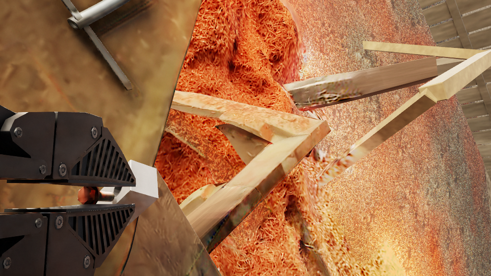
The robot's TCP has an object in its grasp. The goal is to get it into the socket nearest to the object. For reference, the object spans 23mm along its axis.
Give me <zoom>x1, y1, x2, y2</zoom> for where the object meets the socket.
<zoom>50, 140, 150, 240</zoom>
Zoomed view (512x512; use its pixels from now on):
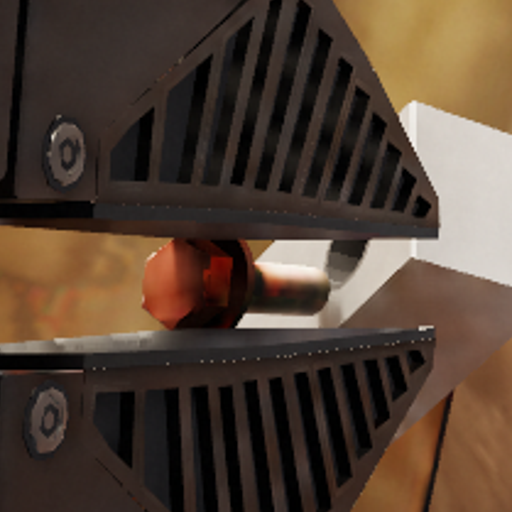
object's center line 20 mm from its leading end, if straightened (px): (143, 246)
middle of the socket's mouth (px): (348, 244)
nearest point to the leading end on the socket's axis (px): (327, 238)
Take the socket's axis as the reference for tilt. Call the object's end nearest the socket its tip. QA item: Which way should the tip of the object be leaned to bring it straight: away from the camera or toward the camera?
The tip should be leaned 28° toward the camera.
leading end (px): (313, 292)
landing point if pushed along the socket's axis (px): (334, 297)
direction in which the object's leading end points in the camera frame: [0.35, 0.17, 0.92]
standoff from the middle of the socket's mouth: 3 mm
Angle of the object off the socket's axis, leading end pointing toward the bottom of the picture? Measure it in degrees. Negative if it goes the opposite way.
-8
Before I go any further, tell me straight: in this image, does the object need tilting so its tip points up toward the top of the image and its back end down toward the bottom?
No
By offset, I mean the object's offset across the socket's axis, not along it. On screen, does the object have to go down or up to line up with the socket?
Up
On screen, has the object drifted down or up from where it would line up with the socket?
Down
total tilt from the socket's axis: 29 degrees
